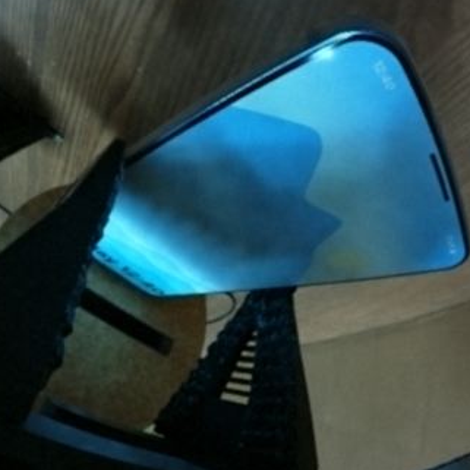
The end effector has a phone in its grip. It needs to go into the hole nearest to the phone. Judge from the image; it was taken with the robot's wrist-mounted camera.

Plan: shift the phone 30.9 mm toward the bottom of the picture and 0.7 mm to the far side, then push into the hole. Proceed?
Yes. It's already straight, so go ahead.
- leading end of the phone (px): [102, 255]
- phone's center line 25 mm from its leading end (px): [126, 249]
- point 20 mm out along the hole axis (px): [130, 313]
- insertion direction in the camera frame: [-0.58, 0.18, 0.80]
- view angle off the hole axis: 29°
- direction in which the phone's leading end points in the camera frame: [-0.56, 0.16, 0.82]
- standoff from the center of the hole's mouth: 2.5 mm
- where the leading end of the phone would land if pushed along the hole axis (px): [100, 256]
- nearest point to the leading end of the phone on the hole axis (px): [112, 313]
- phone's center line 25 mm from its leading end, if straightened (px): [127, 248]
